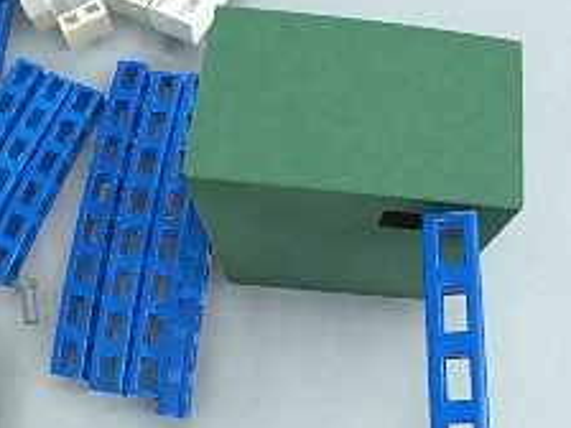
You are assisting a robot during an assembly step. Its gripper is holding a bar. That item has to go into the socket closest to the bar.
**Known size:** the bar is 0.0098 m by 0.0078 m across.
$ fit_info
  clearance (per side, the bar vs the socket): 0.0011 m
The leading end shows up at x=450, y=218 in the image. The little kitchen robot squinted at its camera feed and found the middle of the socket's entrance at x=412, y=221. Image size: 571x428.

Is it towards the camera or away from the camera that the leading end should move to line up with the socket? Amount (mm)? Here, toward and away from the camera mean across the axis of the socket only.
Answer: 5.6 mm away

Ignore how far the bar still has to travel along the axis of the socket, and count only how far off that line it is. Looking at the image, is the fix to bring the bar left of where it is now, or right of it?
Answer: The fix is to bring it left.

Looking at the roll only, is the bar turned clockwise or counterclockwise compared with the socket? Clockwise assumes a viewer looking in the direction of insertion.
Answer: counterclockwise

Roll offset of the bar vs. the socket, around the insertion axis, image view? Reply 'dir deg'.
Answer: ccw 15

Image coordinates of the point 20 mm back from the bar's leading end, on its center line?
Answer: x=455, y=327

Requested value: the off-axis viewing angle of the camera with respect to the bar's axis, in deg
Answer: 71

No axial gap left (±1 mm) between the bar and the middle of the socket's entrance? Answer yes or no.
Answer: yes

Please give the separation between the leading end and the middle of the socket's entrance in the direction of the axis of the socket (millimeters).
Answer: 0.9

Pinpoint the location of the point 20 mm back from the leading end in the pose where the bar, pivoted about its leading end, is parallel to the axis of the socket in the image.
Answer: x=446, y=327

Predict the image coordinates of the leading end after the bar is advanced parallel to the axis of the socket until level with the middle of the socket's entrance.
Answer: x=450, y=213

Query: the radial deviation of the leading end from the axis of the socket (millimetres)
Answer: 9.0

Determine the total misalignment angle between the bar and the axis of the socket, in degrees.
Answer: 5
